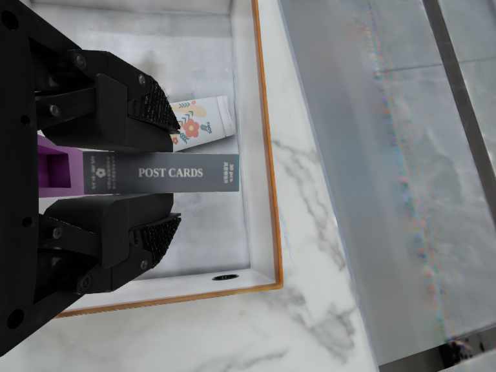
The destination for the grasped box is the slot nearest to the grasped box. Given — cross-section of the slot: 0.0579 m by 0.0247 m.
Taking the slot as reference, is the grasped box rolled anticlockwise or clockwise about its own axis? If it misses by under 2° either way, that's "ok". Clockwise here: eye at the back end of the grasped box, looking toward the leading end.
Anticlockwise
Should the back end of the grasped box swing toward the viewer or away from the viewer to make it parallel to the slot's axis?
Toward
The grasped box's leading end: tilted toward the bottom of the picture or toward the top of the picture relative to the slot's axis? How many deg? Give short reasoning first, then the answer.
Leading end at (91, 173)
50 mm back along its center line: (175, 172)
If it were straight, that would be at (175, 167)
The difference has a component of 6.0 px toward the bottom of the picture
At about 1.53 px/mm, that's 6.0 / 1.53 = 3.9 mm
Its back end leans asin(3.9 / 50) = 4° that way, so its leading end points toward the top of the picture
Final answer: 4° up
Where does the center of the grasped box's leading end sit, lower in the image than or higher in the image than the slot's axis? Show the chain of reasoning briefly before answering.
Leading end at (91, 173), slot at (51, 167)
Gap along the axis ≈ 24.9 mm
Pushed straight in, it lands at (46, 176)
Its miss has a component of 8.1 px toward the bottom of the picture
Scale that way ≈ 1.66 px/mm
Offset = 8.1 / 1.66 = 4.9 mm
Final answer: Lower
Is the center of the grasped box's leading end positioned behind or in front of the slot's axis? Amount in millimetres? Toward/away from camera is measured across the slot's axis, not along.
7.9 mm in front
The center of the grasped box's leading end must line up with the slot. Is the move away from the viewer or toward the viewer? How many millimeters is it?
7.9 mm away
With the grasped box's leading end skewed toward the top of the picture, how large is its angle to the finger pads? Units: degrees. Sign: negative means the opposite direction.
0
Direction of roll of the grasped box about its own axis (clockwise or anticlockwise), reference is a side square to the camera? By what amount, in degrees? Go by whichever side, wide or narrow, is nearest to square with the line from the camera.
0°
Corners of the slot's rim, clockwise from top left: (24, 140), (68, 153), (71, 187), (28, 187)
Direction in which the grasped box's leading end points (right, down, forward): [-0.95, 0.02, -0.33]
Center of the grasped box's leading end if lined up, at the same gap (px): (94, 164)
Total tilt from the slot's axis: 9°
